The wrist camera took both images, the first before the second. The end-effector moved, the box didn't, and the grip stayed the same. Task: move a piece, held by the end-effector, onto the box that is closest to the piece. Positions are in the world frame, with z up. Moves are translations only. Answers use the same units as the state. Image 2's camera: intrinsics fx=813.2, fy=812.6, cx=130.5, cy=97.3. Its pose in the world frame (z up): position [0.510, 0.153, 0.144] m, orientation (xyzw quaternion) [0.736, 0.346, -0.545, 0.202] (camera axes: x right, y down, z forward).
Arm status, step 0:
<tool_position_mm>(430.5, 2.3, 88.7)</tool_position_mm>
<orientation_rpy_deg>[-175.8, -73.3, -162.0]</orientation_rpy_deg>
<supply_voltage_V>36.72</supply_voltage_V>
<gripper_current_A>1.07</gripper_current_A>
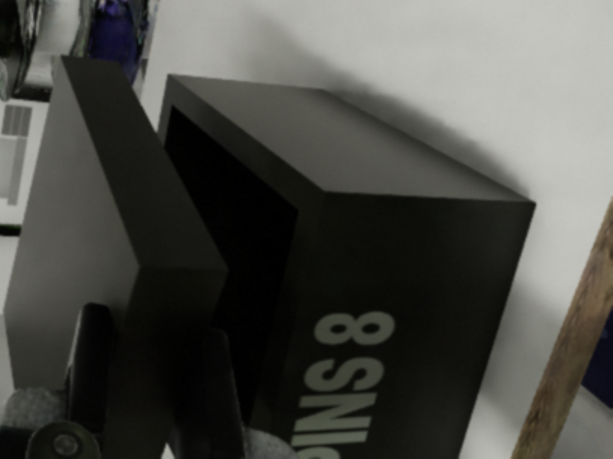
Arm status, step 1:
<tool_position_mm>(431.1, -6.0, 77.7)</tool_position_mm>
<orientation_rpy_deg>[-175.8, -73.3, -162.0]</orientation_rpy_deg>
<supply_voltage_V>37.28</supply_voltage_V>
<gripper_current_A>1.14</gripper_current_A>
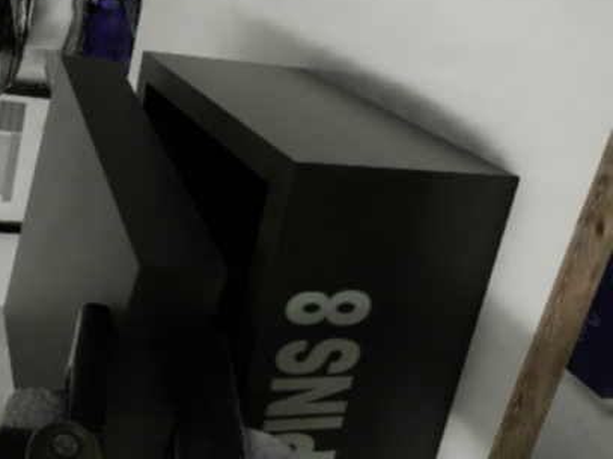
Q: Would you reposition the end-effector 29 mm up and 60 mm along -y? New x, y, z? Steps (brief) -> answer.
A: Now at (431.1, -6.0, 77.7)
Move by (0.0, -60.0, 29.0)
x: 431.1 + 0.0 = 431.1
y: -6.0 - 60.0 = -66.0
z: 77.7 + 29.0 = 106.7
Final answer: (431.1, -66.0, 106.7)
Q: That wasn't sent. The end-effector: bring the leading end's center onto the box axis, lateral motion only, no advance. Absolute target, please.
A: (431.7, 9.1, 77.7)
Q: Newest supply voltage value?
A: 37.28 V
